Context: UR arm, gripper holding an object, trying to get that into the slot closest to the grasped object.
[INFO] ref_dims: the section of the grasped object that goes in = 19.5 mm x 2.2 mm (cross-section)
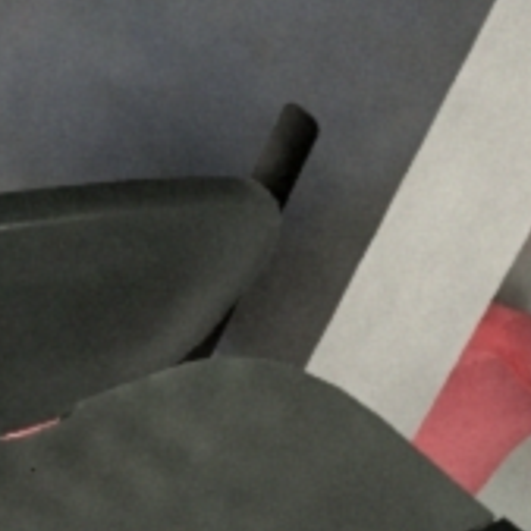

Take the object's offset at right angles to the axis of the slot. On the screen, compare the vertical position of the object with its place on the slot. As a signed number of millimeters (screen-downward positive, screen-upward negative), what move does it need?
-1.5 mm

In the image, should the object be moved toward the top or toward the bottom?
Top

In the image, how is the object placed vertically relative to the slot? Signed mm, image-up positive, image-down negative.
-1.5 mm

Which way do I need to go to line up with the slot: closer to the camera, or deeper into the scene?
Deeper into the scene.

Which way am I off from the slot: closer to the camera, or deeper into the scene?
Closer to the camera.

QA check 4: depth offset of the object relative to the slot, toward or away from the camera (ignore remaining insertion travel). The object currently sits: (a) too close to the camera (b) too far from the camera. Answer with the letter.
a

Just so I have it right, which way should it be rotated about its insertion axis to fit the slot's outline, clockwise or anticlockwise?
Anticlockwise

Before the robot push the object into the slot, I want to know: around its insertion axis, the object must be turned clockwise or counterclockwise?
Counterclockwise
